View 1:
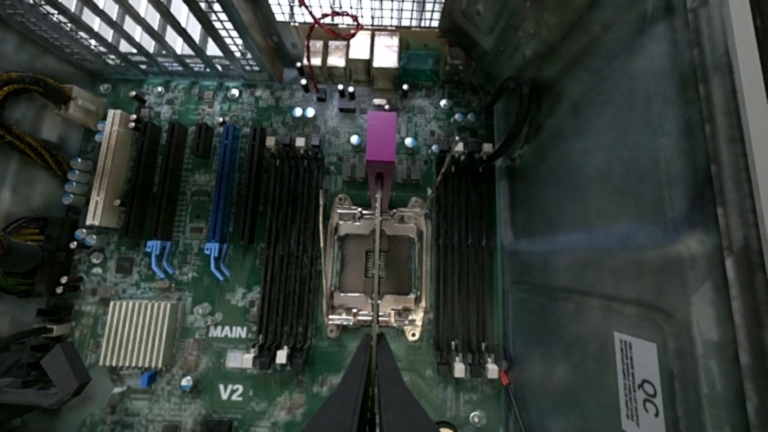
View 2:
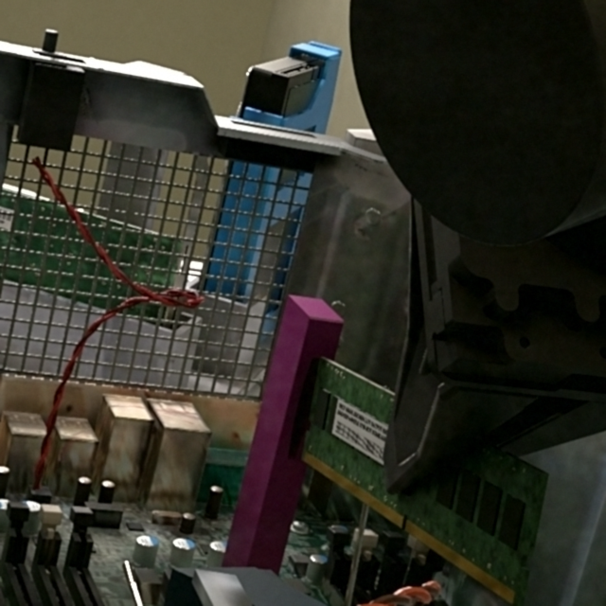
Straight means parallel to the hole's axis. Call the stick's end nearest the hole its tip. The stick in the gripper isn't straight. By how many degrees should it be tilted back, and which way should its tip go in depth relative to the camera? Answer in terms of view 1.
10°, tip toward the camera
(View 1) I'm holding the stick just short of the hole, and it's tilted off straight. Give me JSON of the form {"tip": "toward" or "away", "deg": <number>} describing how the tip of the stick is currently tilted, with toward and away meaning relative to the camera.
{"tip": "away", "deg": 10}
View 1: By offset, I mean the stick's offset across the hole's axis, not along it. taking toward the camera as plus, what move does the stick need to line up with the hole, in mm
-2.7 mm
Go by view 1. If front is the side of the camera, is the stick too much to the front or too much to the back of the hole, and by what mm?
Too much to the front, 2.7 mm.
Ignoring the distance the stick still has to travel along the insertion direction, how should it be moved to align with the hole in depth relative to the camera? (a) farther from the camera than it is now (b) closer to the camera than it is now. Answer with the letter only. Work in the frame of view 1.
a
